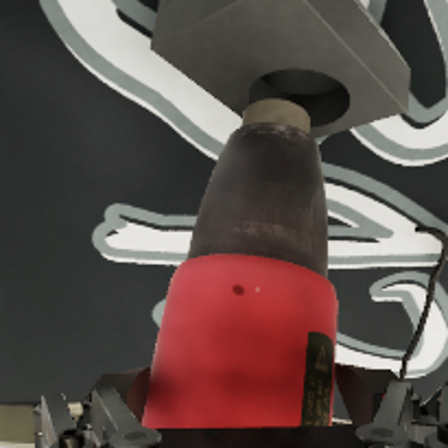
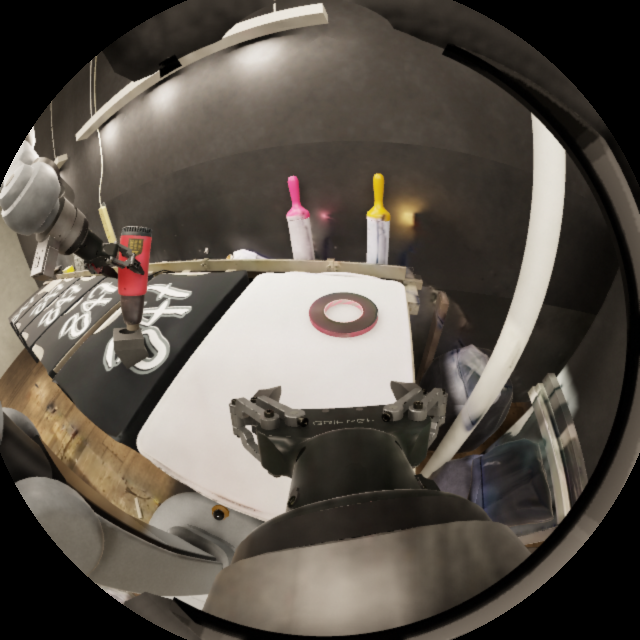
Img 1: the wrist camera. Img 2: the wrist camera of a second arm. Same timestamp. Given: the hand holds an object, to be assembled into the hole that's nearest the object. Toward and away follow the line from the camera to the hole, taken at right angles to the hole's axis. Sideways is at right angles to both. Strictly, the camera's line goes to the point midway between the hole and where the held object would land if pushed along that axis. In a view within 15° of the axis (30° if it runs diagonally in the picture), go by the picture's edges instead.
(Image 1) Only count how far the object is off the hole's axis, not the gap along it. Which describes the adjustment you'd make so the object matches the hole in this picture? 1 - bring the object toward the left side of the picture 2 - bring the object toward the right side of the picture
2

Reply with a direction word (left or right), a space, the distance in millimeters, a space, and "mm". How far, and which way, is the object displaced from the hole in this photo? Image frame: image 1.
left 9.0 mm

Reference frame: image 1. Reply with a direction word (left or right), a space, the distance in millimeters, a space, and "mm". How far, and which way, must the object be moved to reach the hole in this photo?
right 9.0 mm

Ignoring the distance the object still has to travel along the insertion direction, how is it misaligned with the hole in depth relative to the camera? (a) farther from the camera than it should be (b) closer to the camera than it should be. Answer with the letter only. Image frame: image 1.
a
